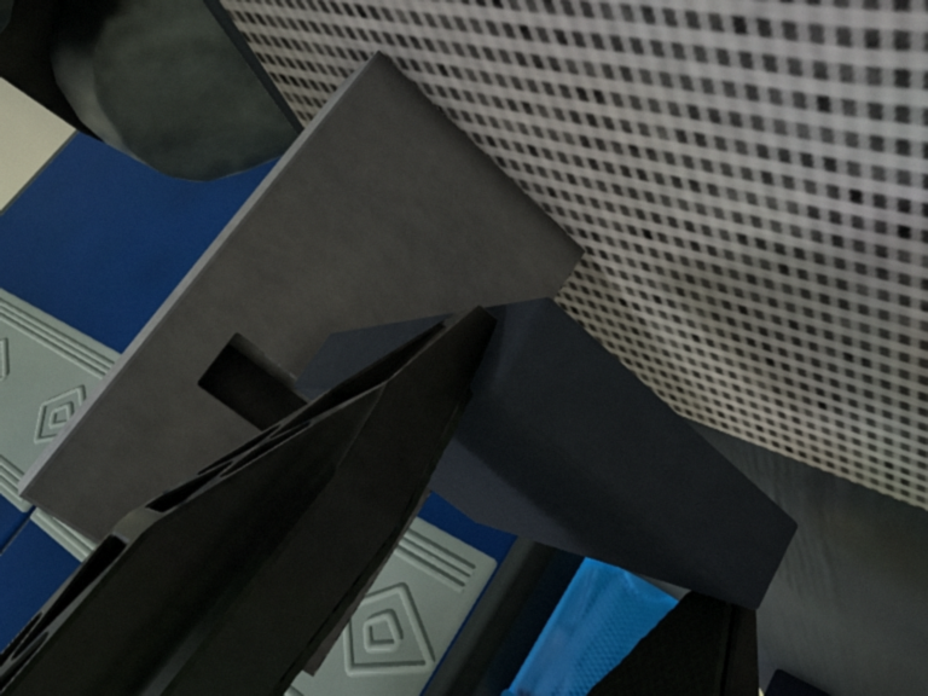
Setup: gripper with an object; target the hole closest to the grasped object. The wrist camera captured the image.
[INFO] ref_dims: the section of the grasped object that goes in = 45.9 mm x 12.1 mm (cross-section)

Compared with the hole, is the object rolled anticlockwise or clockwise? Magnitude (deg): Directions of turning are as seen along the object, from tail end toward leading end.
anticlockwise, 1°
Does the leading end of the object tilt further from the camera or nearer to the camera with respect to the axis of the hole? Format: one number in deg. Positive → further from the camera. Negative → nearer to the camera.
0
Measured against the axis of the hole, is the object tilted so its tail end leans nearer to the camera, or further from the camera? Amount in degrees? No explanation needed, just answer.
0°
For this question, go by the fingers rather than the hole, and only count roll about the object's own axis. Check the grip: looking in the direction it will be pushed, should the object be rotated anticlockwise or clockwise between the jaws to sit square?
It should be rotated clockwise between the jaws.
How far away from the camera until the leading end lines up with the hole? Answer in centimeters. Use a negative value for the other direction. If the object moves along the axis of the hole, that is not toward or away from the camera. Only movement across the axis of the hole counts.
-1.0
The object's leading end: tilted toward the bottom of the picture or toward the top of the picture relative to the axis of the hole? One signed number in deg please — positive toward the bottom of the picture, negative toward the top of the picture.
0
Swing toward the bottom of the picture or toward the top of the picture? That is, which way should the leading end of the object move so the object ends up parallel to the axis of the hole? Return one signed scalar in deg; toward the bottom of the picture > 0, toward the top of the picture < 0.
0
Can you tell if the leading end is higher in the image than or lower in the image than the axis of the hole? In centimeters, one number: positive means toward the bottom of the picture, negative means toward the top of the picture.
-0.2
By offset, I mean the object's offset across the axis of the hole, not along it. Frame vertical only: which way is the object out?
Toward the top
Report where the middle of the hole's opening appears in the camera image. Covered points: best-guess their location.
(307, 425)
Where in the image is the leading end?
(406, 431)
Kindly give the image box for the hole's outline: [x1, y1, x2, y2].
[196, 331, 407, 512]
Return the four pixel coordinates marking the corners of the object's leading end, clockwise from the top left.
(330, 331), (508, 470), (476, 523), (290, 386)
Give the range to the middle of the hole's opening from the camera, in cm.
18.6 cm
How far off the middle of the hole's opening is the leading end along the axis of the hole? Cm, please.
2.7 cm
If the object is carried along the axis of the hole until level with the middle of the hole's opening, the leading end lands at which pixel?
(355, 424)
